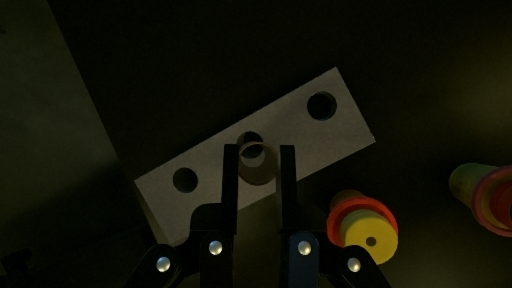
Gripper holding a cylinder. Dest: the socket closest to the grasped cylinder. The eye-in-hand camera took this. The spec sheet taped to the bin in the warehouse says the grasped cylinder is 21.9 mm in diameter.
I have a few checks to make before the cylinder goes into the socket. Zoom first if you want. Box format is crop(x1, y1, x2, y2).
crop(200, 90, 300, 190)
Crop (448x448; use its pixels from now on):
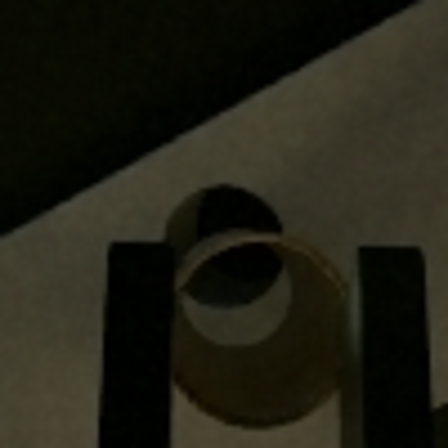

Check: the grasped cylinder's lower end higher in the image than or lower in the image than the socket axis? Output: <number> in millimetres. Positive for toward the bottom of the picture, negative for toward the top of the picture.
6.5

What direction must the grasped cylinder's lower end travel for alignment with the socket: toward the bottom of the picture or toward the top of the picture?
Up

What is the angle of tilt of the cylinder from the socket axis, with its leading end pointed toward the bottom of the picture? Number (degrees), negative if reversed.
6

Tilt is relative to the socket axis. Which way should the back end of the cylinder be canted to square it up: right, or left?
It should be canted left.

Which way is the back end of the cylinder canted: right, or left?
It's canted right.

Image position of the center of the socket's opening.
(223, 247)

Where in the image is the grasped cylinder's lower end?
(236, 291)

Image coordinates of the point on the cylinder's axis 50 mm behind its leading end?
(246, 309)

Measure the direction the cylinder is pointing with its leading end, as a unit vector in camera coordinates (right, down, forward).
[-0.04, -0.01, 1.00]

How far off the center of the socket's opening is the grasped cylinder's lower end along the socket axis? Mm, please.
Unclear from nearly end-on: roughly 0 to 19 mm. A side view would settle it.

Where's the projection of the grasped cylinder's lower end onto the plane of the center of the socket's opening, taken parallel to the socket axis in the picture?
(244, 282)

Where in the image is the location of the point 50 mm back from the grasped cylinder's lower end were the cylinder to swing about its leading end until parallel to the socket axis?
(180, 349)
